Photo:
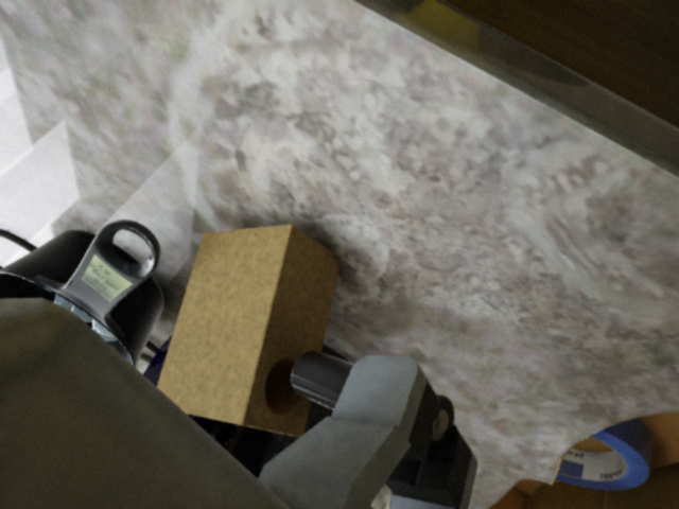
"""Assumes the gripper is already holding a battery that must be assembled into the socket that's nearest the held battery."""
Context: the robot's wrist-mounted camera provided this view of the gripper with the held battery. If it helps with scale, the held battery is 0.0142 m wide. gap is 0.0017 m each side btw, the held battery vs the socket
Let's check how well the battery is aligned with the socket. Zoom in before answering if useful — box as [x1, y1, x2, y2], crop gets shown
[190, 270, 360, 440]
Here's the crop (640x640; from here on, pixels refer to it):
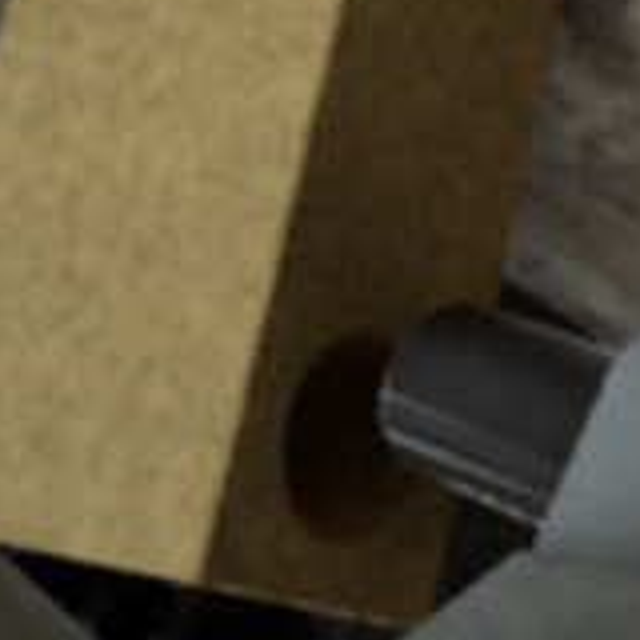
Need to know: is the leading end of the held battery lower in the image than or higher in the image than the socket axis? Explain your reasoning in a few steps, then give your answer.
Leading end at [443, 384], socket at [357, 438]
Gap along the axis ≈ 8.1 mm
Pushed straight in, it lands at [370, 375]
Its miss has a component of 64.1 px toward the top of the picture
Scale that way ≈ 12.26 px/mm
Offset = 64.1 / 12.26 = 5.2 mm
So: higher
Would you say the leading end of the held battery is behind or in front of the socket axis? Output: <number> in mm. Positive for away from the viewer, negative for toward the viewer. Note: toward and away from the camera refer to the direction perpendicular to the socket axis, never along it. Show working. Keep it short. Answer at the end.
Leading end at [443, 384], socket at [357, 438]
Gap along the axis ≈ 8.1 mm
Pushed straight in, it lands at [370, 375]
Its miss has a component of 3.7 px away from the viewer
Scale that way ≈ 7.96 px/mm
Offset = 3.7 / 7.96 = 0.5 mm
So: 0.5
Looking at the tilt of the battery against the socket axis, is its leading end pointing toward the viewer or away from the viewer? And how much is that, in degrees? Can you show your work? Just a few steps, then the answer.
If it were straight, the battery would be seen about 50° from end-on
It's seen about 44° from end-on
Its tail end leans 50 - 44 = 6° toward the viewer, so its leading end points away from the viewer
So: 6° away
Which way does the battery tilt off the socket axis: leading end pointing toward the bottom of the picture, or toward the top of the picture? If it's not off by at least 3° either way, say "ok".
up
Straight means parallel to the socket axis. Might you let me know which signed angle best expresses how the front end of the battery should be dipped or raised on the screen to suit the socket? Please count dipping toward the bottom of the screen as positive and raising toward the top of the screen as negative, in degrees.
+10°
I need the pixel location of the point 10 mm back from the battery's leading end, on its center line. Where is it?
[526, 417]
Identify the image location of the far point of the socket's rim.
[424, 446]
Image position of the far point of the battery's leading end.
[503, 394]
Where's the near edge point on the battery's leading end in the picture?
[379, 373]
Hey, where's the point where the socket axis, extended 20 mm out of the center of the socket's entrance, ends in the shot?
[547, 465]
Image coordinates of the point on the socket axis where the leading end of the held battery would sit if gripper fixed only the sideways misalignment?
[430, 449]
